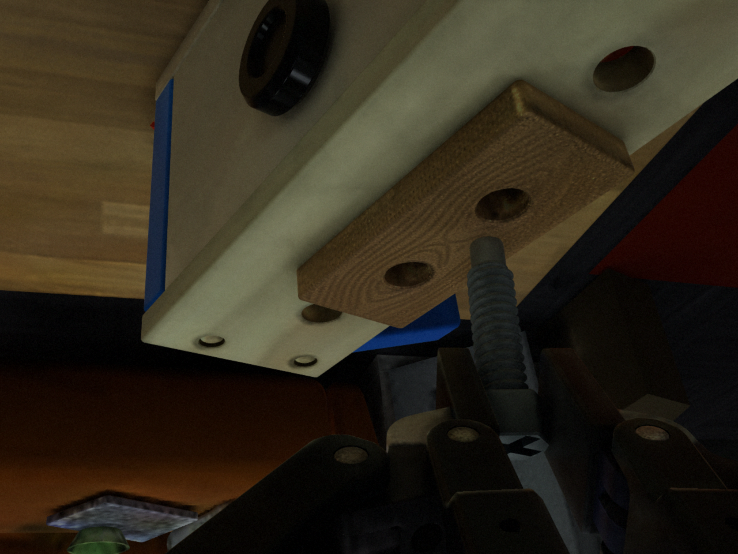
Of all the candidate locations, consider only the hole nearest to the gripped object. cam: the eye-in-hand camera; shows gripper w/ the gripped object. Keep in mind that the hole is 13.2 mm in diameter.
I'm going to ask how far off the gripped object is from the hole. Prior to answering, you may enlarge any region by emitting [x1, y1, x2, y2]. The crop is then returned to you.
[410, 130, 680, 400]
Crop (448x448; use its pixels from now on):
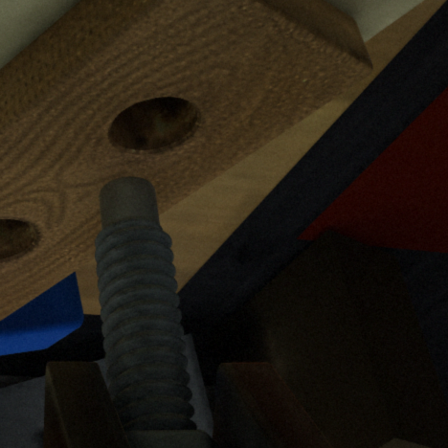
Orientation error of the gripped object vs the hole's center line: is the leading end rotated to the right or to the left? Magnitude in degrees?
5° right
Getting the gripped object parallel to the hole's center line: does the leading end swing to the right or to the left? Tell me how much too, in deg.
5° left
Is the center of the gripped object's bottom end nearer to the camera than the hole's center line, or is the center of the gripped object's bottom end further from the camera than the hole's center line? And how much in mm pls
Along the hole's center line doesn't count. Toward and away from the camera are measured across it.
3 mm further
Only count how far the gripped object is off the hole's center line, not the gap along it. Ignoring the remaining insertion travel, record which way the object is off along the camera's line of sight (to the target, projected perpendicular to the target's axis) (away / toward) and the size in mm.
Away, 3 mm
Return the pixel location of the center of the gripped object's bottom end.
(126, 190)
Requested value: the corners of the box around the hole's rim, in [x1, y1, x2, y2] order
[110, 98, 198, 152]
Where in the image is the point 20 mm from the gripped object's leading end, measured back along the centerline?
(139, 307)
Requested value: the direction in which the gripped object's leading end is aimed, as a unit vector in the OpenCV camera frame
[-0.01, -0.85, 0.53]
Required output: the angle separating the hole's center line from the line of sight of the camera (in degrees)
55
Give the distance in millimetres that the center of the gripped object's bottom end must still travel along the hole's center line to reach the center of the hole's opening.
8 mm
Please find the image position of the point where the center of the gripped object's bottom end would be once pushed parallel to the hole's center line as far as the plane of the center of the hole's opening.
(116, 148)
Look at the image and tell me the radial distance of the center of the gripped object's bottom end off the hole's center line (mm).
7
